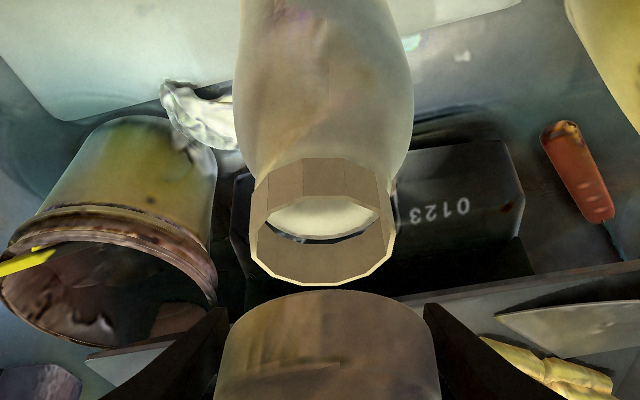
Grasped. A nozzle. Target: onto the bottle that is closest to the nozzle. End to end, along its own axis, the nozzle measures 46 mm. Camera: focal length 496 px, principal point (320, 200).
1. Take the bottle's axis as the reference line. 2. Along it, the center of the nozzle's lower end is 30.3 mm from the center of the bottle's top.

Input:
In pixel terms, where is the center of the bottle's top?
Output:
(322, 245)
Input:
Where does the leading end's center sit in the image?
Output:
(328, 344)
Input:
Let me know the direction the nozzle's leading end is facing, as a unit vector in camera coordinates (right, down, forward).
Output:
[-0.02, -0.66, 0.75]
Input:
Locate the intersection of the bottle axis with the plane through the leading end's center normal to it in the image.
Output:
(328, 353)
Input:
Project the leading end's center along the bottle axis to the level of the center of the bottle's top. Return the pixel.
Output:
(322, 236)
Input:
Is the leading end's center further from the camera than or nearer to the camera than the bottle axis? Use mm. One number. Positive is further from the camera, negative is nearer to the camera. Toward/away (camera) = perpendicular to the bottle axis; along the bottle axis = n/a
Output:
-4
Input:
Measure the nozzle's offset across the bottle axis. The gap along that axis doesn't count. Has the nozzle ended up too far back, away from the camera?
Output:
No
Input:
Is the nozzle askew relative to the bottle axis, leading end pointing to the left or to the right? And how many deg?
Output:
1 degree right
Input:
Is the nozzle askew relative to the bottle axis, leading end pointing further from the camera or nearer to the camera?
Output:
further
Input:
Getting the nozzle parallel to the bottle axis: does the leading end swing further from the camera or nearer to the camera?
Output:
nearer
